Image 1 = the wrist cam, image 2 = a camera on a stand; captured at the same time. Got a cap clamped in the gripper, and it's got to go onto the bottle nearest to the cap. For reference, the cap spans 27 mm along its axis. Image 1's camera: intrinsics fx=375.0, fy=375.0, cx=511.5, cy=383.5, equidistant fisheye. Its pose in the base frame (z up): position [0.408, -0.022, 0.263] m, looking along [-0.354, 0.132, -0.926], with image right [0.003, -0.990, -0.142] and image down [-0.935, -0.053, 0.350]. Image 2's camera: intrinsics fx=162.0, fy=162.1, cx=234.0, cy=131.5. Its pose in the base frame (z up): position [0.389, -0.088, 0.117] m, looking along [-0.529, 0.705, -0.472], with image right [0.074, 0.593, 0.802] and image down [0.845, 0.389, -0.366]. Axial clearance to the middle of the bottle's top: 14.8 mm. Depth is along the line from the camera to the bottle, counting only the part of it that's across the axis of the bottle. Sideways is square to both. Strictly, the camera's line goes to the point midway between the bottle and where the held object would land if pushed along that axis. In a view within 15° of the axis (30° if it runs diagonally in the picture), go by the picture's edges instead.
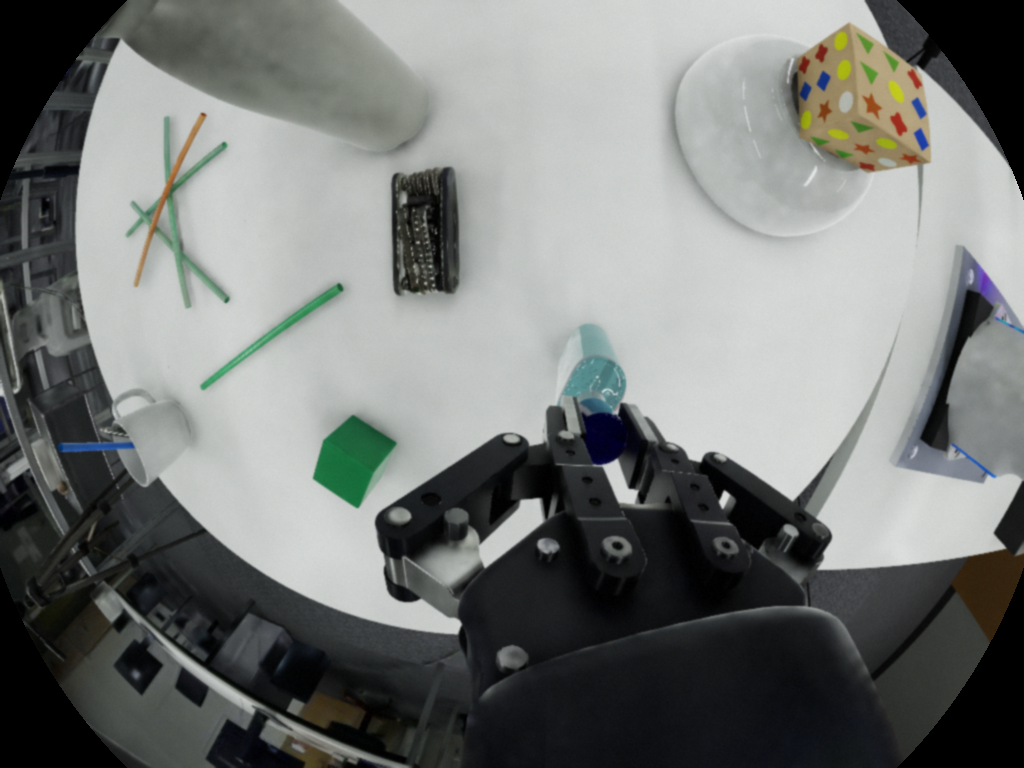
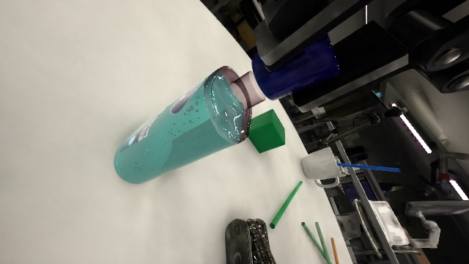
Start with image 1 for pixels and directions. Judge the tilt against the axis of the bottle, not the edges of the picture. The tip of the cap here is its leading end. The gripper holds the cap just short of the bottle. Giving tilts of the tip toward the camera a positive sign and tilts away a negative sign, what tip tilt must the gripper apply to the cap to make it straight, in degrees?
+8°
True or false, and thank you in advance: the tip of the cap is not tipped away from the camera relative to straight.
False
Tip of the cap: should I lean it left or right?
Right.
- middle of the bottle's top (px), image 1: (590, 404)
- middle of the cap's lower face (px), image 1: (592, 420)
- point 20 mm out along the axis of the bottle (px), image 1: (592, 421)
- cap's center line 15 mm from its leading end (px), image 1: (596, 430)
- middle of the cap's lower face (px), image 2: (265, 77)
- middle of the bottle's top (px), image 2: (239, 96)
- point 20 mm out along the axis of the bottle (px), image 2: (276, 74)
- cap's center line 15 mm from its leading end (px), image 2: (297, 60)
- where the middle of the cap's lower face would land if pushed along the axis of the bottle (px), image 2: (238, 93)
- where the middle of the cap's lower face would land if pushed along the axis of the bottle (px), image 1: (590, 407)
